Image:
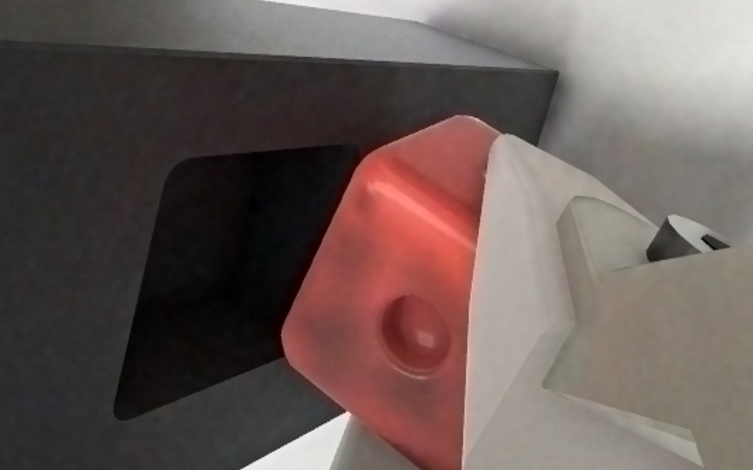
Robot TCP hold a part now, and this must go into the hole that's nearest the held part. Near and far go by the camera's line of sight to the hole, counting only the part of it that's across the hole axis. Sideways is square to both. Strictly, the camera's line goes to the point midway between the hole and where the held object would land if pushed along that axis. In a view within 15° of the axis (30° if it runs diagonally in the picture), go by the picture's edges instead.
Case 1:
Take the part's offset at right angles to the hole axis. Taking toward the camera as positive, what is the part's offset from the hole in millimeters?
-9.4 mm
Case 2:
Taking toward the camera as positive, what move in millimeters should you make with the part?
9.4 mm
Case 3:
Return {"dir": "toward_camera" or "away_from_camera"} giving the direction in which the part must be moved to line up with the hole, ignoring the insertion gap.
{"dir": "toward_camera"}
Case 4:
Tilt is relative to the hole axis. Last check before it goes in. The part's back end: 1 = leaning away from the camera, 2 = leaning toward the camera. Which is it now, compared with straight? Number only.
1
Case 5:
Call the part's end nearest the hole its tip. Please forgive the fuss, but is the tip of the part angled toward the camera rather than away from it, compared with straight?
Yes
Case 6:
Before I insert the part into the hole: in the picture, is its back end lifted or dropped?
Dropped
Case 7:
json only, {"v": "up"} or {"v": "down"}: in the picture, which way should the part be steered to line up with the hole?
{"v": "down"}
